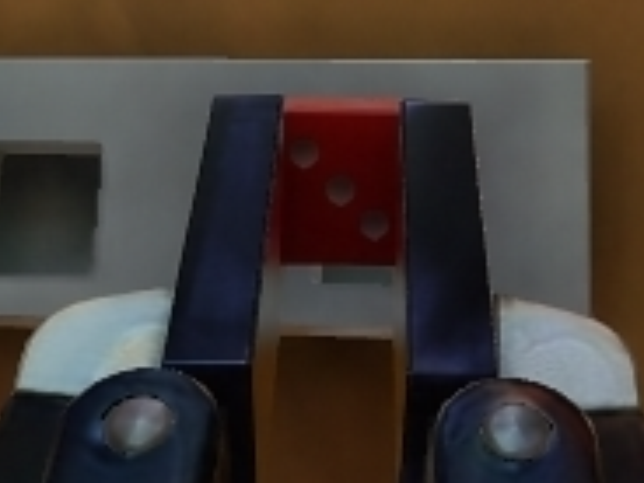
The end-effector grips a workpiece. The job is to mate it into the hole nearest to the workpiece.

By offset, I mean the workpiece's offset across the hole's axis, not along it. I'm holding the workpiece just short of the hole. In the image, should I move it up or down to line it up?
down
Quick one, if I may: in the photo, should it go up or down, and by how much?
Down, 2.1 mm
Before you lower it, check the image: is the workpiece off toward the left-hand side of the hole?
Yes
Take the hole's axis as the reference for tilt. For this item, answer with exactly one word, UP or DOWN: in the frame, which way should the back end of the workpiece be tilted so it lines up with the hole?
UP
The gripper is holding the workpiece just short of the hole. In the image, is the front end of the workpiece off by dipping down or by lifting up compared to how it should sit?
up
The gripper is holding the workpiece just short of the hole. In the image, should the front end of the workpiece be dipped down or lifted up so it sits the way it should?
down
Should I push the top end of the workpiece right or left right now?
Left
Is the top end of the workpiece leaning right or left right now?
Right
